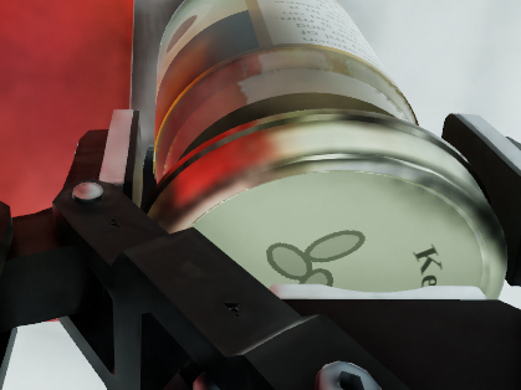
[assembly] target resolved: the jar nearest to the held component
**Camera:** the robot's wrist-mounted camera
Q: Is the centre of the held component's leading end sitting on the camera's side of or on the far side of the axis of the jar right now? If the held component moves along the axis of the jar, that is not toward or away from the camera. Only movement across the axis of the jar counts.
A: Camera's side
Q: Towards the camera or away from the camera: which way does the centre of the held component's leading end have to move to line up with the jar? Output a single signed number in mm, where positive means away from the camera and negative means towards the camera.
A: 6.3
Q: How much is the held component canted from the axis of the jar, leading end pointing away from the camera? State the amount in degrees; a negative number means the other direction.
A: -6.3
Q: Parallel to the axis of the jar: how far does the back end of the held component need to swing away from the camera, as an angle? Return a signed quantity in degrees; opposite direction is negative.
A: -6.3
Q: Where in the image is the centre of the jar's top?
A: (299, 213)
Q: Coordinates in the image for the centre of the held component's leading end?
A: (308, 250)
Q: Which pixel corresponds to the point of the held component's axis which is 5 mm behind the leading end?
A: (313, 269)
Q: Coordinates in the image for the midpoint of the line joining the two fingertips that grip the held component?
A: (284, 134)
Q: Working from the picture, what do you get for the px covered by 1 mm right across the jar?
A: 4.1
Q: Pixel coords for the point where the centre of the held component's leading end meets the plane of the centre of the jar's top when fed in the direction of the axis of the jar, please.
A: (292, 193)
